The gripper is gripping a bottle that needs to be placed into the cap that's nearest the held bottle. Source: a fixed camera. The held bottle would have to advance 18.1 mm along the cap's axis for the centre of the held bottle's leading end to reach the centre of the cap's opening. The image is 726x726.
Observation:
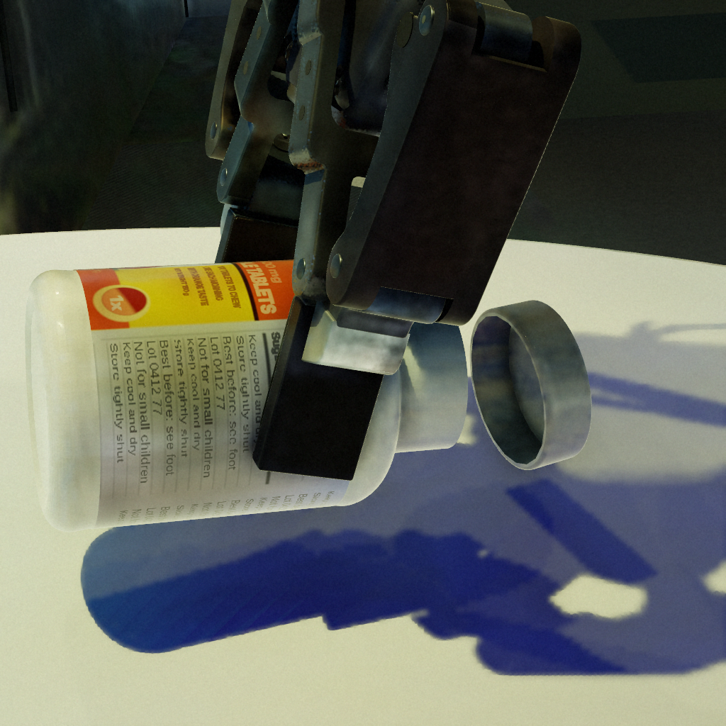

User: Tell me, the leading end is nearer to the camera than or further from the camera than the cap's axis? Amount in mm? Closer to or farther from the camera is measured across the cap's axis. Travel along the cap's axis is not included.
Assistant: Nearer, 6 mm
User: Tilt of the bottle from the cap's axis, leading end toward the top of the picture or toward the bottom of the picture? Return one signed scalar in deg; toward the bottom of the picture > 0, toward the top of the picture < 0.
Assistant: +9
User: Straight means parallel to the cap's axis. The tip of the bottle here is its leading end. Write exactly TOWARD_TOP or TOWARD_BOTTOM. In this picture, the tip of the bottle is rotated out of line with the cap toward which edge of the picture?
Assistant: TOWARD_BOTTOM
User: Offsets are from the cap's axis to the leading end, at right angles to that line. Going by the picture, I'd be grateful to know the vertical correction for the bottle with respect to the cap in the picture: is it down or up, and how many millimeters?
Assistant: Down, 7 mm
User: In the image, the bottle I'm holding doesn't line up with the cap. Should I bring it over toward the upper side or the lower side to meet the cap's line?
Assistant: lower
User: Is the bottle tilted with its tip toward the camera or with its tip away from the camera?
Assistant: It's tilted 2° with its tip toward the camera.
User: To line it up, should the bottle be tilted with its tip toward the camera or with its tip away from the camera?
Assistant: Tilt it 2° with its tip away from the camera.
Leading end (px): (440, 374)
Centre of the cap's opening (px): (506, 390)
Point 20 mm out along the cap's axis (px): (431, 409)
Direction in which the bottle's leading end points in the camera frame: [0.95, -0.06, 0.29]
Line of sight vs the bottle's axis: 70°
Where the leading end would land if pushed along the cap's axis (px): (509, 357)
